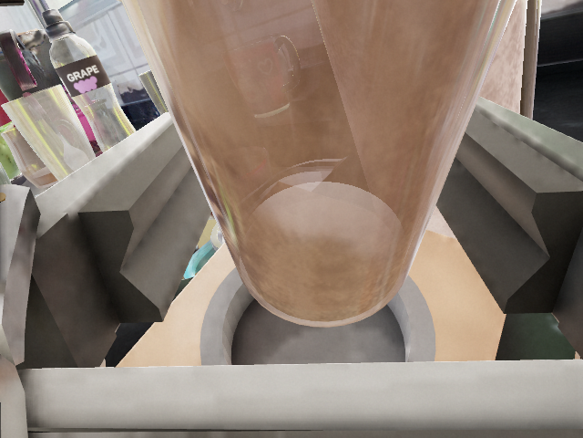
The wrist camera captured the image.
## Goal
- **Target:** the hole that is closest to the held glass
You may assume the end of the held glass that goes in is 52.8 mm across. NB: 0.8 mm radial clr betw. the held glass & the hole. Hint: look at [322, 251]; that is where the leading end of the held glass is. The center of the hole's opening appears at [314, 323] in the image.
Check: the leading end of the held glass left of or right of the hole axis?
right
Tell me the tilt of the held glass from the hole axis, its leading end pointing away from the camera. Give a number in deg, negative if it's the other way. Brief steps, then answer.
Leading end at [322, 251]
50 mm back along its center line: [319, 106]
If it were straight, that would be at [313, 104]
The difference has a component of 2.8 px toward the camera
At about 2.5 px/mm, that's 2.8 / 2.5 = 1.1 mm
Its rear end leans asin(1.1 / 50) = 1° that way, so its leading end points away from the camera
=> 1
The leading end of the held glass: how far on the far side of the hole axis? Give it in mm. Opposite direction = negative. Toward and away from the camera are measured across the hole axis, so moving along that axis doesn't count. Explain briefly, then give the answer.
Leading end at [322, 251], hole at [314, 323]
Gap along the axis ≈ 10.4 mm
Pushed straight in, it lands at [323, 271]
Its miss has a component of 50.4 px away from the camera
Scale that way ≈ 2.81 px/mm
Offset = 50.4 / 2.81 = 17.9 mm
=> 17.9
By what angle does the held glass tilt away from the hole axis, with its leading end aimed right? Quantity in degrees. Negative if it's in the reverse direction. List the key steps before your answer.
Leading end at [322, 251]
50 mm back along its center line: [319, 106]
If it were straight, that would be at [313, 104]
The difference has a component of 5.0 px right
At about 4.77 px/mm, that's 5.0 / 4.77 = 1.0 mm
Its rear end leans asin(1.0 / 50) = 1° that way, so its leading end points left
=> -1
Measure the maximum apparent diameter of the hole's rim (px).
189 px
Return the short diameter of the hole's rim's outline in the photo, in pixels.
174 px
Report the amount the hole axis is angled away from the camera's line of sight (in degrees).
28°
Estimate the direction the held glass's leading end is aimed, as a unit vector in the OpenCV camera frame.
[0.07, 0.67, 0.74]
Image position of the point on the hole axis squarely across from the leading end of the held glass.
[312, 304]
